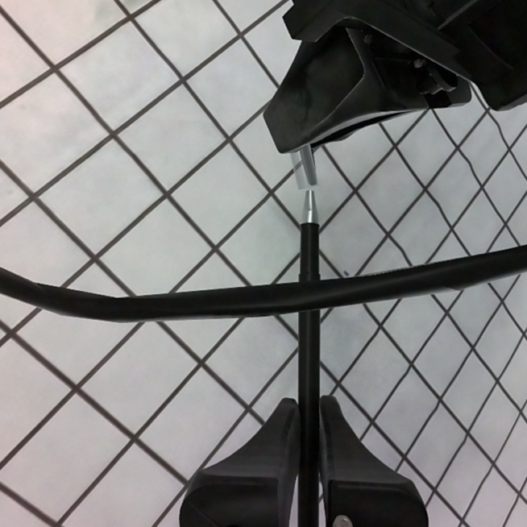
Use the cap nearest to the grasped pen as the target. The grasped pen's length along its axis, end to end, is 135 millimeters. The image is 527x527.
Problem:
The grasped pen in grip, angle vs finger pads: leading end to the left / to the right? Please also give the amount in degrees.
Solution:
0.1 deg left
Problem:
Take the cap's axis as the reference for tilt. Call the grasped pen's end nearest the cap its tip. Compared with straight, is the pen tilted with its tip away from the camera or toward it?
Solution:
It's tilted with its tip away from the camera.
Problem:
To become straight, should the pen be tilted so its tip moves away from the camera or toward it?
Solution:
It should be tilted so its tip moves toward the camera.
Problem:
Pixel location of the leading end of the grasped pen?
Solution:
(309,191)
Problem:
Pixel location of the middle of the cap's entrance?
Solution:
(308,187)
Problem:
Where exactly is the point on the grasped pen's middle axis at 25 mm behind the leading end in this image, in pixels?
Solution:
(309,246)
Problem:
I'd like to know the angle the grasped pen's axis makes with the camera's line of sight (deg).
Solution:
71.8
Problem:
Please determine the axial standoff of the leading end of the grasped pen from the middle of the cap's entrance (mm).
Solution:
2
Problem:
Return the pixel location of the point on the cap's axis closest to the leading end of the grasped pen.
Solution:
(309,190)
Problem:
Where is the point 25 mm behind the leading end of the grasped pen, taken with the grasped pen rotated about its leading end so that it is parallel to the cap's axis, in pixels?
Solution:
(322,246)
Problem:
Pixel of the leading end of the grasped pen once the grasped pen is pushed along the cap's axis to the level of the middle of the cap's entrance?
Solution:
(309,187)
